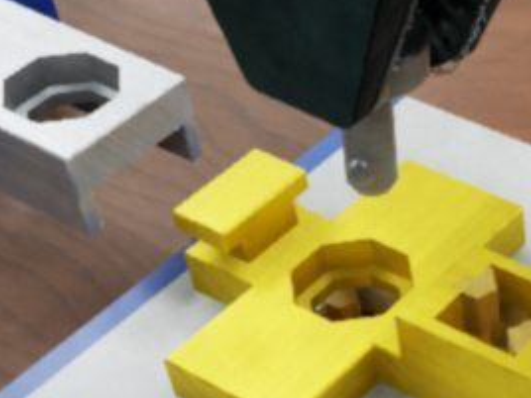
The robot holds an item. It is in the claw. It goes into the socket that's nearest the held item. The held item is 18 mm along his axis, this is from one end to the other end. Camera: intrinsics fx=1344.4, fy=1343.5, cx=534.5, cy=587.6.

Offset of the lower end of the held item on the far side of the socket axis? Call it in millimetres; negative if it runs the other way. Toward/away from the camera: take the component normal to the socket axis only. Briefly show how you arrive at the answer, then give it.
Lower end at (373, 188), socket at (351, 279)
Gap along the axis ≈ 15.7 mm
Pushed straight in, it lands at (389, 293)
Its miss has a component of 19.0 px towards the camera
Scale that way ≈ 5.21 px/mm
Offset = 19.0 / 5.21 = 3.6 mm
Answer: -3.6
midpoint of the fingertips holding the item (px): (356, 62)
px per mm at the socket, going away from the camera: 5.1
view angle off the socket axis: 51°
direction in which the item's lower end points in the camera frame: [-0.01, 0.67, 0.75]
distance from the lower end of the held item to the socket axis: 5.7 mm
